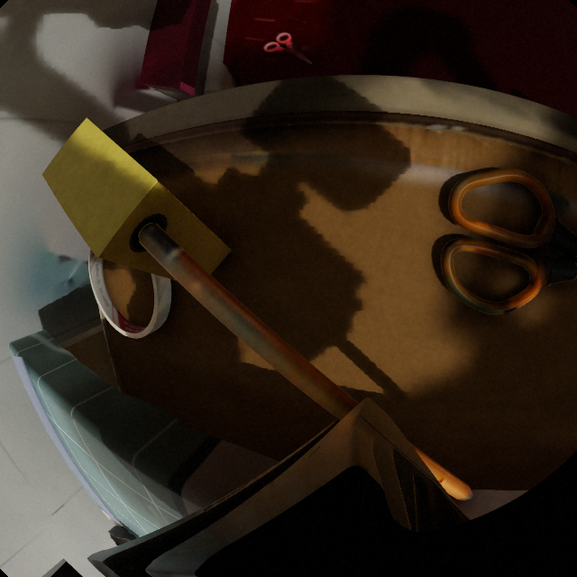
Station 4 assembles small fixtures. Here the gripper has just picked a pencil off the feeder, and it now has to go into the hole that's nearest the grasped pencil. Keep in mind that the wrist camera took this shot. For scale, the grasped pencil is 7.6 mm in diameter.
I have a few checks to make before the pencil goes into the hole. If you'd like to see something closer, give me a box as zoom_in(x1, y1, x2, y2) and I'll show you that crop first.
zoom_in(60, 160, 200, 300)
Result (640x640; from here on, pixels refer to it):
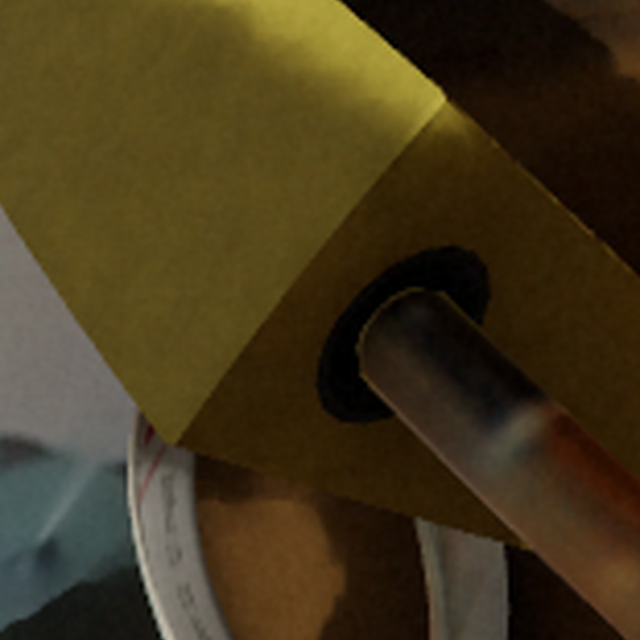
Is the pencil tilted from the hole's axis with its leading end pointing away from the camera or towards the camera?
towards
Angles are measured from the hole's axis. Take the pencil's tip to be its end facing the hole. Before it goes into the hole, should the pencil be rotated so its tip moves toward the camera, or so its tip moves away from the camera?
It should be rotated so its tip moves away from the camera.
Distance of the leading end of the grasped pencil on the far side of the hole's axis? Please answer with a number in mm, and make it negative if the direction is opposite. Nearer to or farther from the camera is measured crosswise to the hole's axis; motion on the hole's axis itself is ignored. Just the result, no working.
-5
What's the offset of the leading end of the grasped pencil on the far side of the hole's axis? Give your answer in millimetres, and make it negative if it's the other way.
-5
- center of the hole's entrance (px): (405, 337)
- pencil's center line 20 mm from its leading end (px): (598, 526)
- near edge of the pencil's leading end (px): (370, 302)
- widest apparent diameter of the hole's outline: 189 px
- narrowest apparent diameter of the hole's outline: 103 px
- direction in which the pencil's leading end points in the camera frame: [-0.75, -0.67, -0.04]
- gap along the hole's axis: 1 mm
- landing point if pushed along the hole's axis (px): (377, 309)
